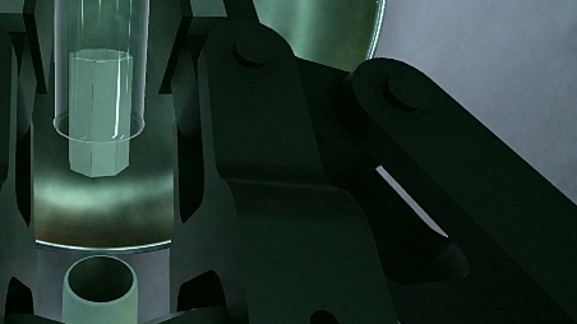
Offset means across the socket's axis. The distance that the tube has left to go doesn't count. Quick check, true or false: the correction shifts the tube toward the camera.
True

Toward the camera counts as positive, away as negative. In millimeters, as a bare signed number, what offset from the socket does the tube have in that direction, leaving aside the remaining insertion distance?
-2.6

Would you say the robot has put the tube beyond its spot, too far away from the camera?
Yes

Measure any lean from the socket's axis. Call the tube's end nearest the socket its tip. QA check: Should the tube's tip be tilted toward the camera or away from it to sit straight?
The tip should be tilted 4° toward the camera.

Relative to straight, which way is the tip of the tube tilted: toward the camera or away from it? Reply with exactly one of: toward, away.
away

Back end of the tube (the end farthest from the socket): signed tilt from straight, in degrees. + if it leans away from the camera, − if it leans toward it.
-4°

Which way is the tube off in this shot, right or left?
It's off to the left.

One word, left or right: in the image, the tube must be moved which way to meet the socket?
right

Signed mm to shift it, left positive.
-1.4 mm
